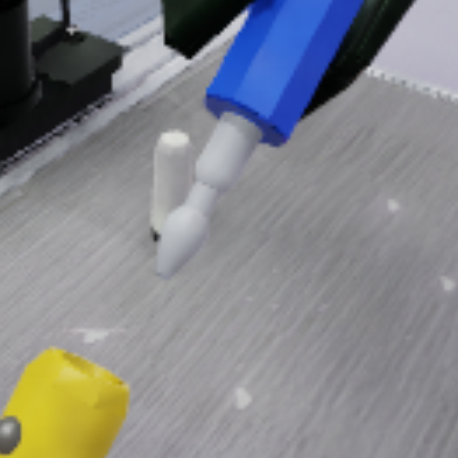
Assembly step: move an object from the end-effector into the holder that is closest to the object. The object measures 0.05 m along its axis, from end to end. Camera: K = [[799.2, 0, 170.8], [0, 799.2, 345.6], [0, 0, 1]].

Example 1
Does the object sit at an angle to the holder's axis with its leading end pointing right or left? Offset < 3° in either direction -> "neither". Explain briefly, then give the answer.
Leading end at [161, 277]
20 mm back along its center line: [258, 96]
If it were straight, that would be at [255, 93]
The difference has a component of 4.0 px right
At about 10.3 px/mm, that's 4.0 / 10.3 = 0.4 mm
Its rear end leans asin(0.4 / 20) = 1° that way, so its leading end points left
=> neither
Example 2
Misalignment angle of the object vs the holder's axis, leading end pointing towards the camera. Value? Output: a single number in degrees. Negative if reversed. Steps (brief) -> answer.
If it were straight, the object would be seen about 92° from end-on
It's seen about 93° from end-on
Its rear end leans 93 - 92 = 1° away from the camera, so its leading end points towards the camera
=> +1
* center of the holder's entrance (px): [89, 368]
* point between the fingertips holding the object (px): [327, 16]
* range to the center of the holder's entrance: 8.1 cm
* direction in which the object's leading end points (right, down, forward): [-0.47, 0.88, 0.02]
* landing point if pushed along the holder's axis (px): [108, 380]
